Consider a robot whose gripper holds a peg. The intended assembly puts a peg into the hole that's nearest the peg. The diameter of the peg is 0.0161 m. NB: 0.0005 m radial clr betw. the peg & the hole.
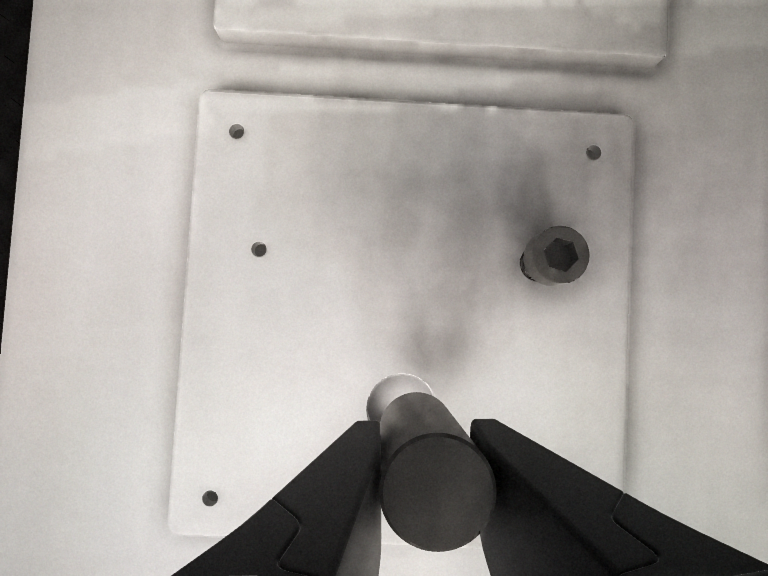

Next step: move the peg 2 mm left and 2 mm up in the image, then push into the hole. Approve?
Yes. It's already straight, so go ahead.
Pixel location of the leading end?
[416, 429]
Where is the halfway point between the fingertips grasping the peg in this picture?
[415, 449]
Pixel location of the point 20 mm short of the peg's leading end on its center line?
[422, 448]
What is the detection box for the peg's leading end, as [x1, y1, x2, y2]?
[379, 391, 453, 466]
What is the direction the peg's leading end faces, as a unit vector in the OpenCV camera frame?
[-0.01, 0.06, 1.00]
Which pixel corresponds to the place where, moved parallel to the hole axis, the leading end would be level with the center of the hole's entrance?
[411, 417]
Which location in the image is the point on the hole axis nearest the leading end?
[405, 419]
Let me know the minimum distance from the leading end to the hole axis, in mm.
3
